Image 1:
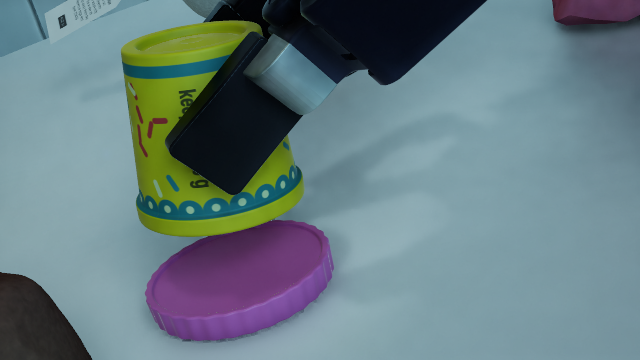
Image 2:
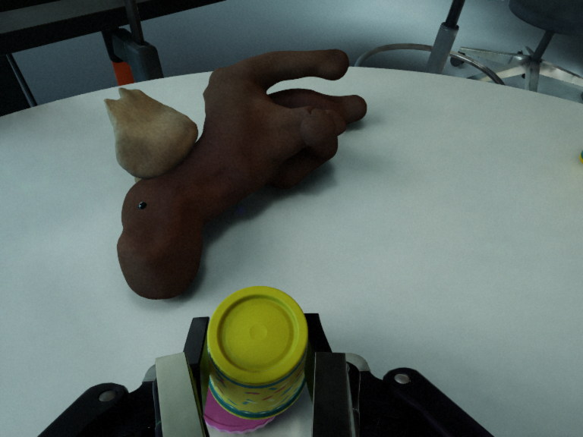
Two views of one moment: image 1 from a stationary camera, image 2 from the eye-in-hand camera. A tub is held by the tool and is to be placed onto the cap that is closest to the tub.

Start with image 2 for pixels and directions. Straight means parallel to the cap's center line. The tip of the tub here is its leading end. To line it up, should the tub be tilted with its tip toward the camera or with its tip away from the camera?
Tilt it 6.6° with its tip toward the camera.
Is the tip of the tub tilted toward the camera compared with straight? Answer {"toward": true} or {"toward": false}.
{"toward": false}
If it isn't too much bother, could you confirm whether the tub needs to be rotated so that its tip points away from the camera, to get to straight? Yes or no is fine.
No
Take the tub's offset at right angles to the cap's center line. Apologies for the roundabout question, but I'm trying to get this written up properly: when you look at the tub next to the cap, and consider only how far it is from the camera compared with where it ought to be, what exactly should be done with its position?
Move it farther from the camera
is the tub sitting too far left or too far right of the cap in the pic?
too far right
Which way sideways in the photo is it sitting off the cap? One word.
right
